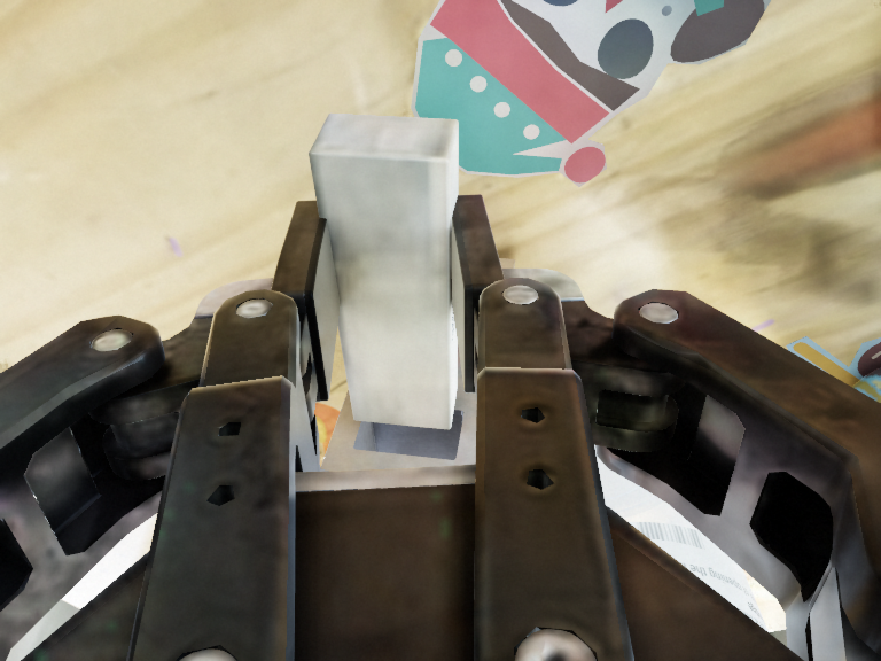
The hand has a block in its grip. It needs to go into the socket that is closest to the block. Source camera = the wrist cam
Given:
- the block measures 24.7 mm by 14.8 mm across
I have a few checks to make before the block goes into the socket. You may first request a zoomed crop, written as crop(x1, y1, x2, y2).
crop(220, 60, 710, 550)
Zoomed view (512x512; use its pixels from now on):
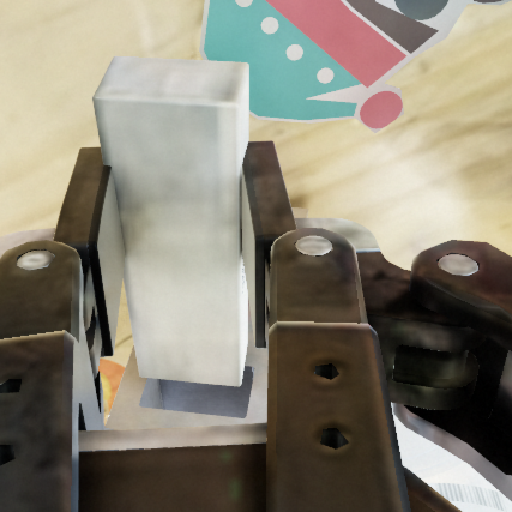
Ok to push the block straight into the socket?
No. Swing the block's back end 2 deg away from the viewer, pivoting on its leading end. Shift the block 6.1 mm toward the viewer. Then guide it straight in.
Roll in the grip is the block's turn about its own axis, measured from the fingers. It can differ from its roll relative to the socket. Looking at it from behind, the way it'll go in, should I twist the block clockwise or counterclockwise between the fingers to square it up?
counterclockwise
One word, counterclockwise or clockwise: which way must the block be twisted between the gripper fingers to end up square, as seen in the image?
counterclockwise
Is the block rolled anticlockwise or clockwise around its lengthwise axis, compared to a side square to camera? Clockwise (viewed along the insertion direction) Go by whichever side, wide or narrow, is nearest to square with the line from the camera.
Clockwise
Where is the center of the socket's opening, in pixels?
[198, 386]
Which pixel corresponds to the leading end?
[194, 358]
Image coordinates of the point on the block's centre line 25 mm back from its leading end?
[189, 286]
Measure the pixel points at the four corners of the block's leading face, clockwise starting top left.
[151, 331], [248, 340], [241, 388], [138, 378]
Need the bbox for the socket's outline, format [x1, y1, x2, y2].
[138, 356, 255, 418]
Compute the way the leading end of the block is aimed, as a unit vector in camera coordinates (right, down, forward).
[0.01, 0.71, 0.71]
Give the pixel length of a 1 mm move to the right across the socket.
4.2
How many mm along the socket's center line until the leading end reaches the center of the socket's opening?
3.1 mm
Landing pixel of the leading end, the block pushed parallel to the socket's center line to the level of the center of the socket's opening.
[195, 367]
